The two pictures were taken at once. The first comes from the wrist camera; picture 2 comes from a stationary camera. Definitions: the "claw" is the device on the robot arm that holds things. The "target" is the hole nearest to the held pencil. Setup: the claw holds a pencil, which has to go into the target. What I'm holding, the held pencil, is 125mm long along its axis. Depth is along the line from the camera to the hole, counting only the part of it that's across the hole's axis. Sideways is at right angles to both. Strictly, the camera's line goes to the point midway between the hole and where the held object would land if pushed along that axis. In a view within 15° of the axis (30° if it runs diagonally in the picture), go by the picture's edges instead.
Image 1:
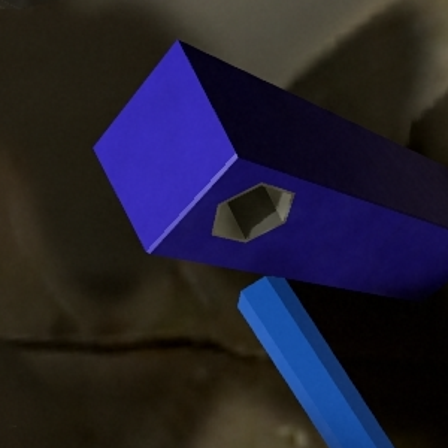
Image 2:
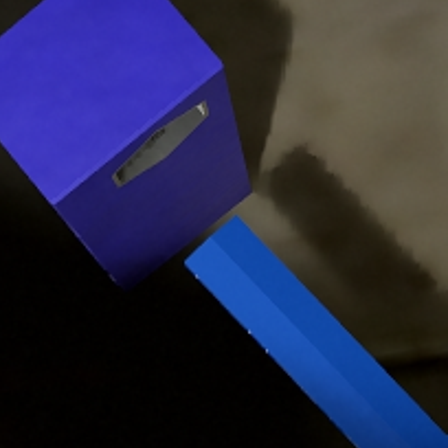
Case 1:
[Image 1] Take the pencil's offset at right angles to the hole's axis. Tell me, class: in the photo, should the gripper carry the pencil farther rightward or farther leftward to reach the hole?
It should carry it farther rightward.

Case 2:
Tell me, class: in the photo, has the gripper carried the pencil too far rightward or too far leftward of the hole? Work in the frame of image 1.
It has carried it too far leftward.

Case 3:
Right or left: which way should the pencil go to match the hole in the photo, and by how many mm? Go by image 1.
Right, 5 mm

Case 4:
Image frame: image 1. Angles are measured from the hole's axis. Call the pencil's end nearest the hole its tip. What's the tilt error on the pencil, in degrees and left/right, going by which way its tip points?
6° left

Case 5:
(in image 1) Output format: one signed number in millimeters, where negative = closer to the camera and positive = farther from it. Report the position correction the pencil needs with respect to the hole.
2
